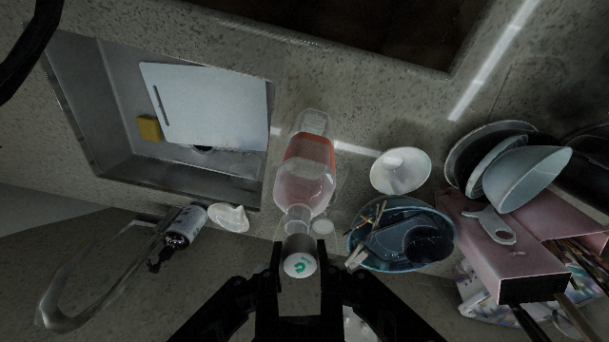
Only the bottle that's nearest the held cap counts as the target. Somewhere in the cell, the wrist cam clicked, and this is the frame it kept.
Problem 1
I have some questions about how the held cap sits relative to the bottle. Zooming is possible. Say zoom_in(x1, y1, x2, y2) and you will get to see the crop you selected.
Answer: zoom_in(260, 190, 360, 290)
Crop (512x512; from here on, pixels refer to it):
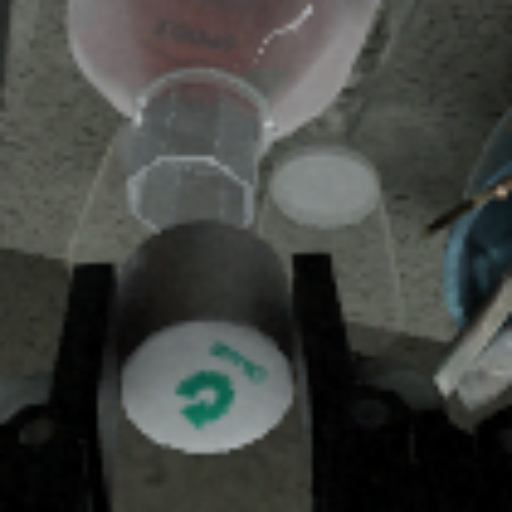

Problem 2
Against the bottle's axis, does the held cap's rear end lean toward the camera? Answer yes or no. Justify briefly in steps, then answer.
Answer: If it were straight, the held cap would be seen about 55° from end-on
It's seen about 41° from end-on
Its rear end leans 55 - 41 = 14° toward the camera, so its leading end points away from the camera
=> yes

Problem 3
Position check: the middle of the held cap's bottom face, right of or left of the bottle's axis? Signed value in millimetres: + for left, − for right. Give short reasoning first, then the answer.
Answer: Leading end at [203, 291], bottle at [190, 200]
Gap along the axis ≈ 21.8 mm
Pushed straight on, it lands at [215, 200]
Its miss has a component of 24.6 px right
Scale that way ≈ 4.81 px/mm
Offset = 24.6 / 4.81 = 5.1 mm
=> -5.1
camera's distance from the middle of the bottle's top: 21.9 cm
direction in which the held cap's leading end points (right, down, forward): [-0.03, -0.34, 0.94]
